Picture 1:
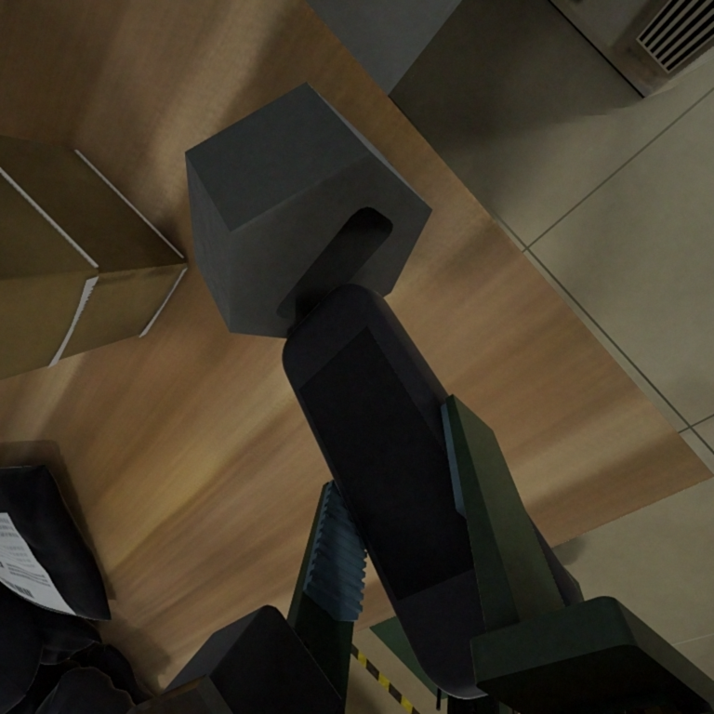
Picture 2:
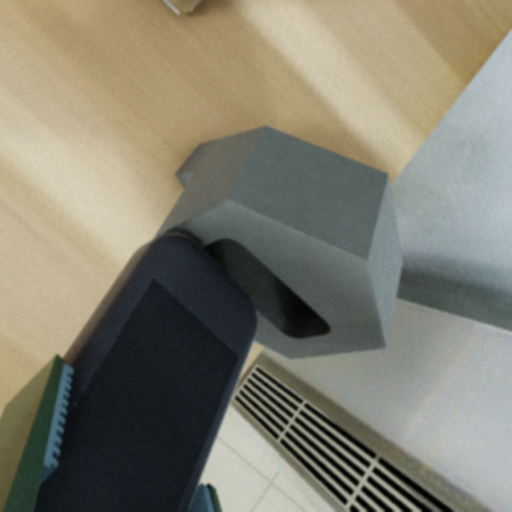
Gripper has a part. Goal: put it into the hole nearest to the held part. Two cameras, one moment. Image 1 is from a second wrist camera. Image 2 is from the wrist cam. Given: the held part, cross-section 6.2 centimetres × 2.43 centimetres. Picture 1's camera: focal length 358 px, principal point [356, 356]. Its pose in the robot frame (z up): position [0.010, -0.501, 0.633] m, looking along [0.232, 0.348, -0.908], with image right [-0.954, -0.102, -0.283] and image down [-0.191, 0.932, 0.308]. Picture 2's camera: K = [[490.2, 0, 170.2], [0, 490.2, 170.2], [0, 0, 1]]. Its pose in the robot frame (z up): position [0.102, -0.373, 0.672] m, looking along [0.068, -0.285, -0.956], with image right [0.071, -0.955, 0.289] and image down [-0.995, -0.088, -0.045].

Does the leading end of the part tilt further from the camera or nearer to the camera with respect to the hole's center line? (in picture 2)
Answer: further
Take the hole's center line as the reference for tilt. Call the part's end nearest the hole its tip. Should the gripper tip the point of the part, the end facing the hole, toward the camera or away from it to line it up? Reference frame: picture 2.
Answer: Toward the camera
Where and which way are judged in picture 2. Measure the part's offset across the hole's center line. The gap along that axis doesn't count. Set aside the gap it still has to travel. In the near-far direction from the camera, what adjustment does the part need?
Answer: Move it farther from the camera.
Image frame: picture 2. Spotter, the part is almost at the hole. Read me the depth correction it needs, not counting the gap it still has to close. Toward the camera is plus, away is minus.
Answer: -1.8 mm
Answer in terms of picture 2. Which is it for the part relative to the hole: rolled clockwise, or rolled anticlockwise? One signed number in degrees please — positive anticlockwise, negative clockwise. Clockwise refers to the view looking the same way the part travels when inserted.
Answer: -1
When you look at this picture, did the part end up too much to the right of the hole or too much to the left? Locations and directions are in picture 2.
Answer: left
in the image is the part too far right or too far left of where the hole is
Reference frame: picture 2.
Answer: too far left
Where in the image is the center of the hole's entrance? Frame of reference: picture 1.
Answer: [333, 271]
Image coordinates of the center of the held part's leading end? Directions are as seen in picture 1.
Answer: [321, 314]
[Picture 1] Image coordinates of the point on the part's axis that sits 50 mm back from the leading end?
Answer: [366, 396]
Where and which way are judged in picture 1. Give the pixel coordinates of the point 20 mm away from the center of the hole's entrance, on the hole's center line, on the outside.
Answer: [354, 302]
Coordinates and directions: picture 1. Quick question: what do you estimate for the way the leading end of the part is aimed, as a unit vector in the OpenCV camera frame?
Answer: [-0.45, -0.79, 0.40]
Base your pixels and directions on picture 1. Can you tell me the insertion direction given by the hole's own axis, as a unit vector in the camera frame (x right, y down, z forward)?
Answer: [-0.50, -0.78, 0.38]
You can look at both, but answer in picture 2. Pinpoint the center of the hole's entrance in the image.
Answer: [262, 291]
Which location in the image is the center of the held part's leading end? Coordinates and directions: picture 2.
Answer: [207, 269]
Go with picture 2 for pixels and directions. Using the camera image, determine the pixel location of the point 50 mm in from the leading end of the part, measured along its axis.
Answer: [156, 366]
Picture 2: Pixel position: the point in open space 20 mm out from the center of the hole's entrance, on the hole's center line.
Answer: [247, 329]
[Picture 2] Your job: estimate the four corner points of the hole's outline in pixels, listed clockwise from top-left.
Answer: [191, 251], [230, 234], [338, 332], [290, 340]
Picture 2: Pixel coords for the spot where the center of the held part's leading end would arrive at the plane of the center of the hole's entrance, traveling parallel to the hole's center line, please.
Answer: [210, 263]
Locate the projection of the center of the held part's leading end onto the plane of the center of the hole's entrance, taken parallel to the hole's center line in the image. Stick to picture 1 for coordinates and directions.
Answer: [317, 309]
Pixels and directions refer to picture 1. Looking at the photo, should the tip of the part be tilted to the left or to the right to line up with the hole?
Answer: To the left.
